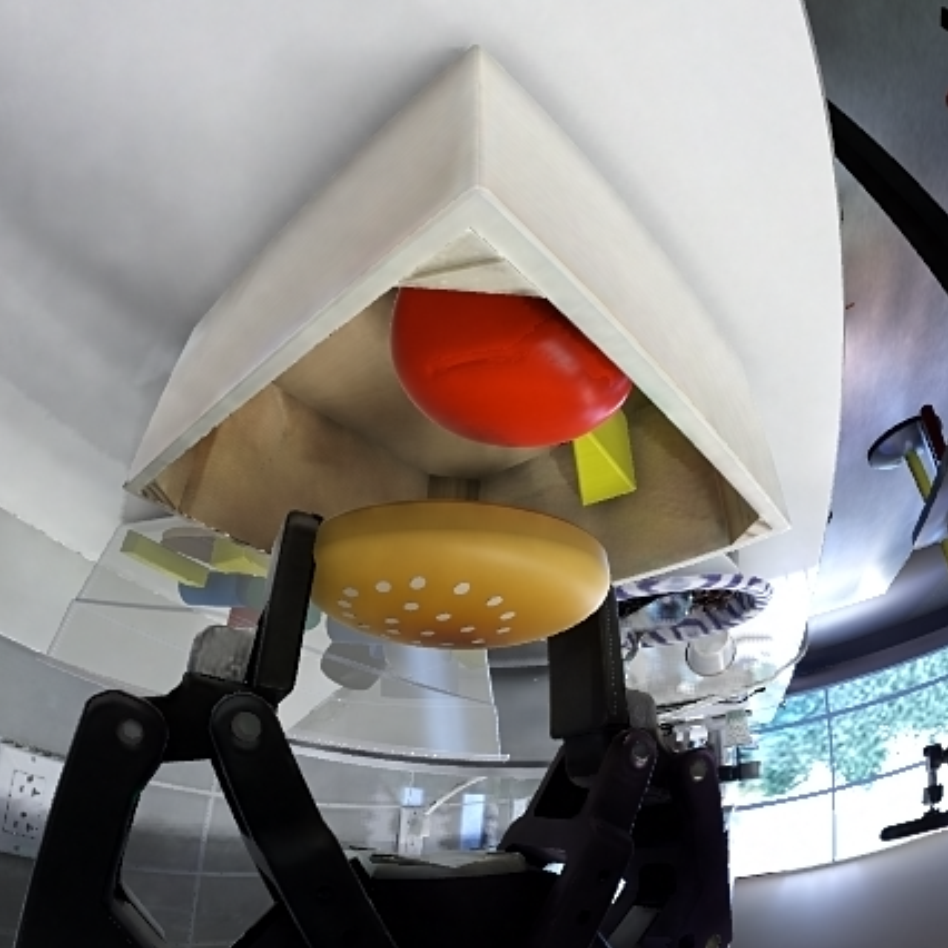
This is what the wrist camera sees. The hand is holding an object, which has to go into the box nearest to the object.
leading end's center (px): [454, 564]
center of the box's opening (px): [452, 531]
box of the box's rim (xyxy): [136, 226, 774, 619]
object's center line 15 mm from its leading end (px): [450, 626]
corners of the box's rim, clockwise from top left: [136, 491], [469, 226], [774, 530], [446, 619]
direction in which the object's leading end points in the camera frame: [0.08, -0.72, 0.69]
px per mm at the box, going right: 4.1
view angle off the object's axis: 69 degrees
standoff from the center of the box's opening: 10.5 mm
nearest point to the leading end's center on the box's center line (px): [449, 571]
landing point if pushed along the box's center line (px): [457, 522]
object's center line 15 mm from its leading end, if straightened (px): [450, 626]
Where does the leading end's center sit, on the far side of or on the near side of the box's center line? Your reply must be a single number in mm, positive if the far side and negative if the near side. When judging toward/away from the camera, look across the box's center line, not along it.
-5.1
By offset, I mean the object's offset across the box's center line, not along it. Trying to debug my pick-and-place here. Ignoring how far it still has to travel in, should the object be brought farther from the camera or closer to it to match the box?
Farther
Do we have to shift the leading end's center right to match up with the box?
no
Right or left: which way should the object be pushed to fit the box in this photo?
It should be pushed to the left.
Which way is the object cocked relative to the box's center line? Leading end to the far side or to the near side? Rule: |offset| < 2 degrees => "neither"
neither
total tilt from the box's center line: 1 degree
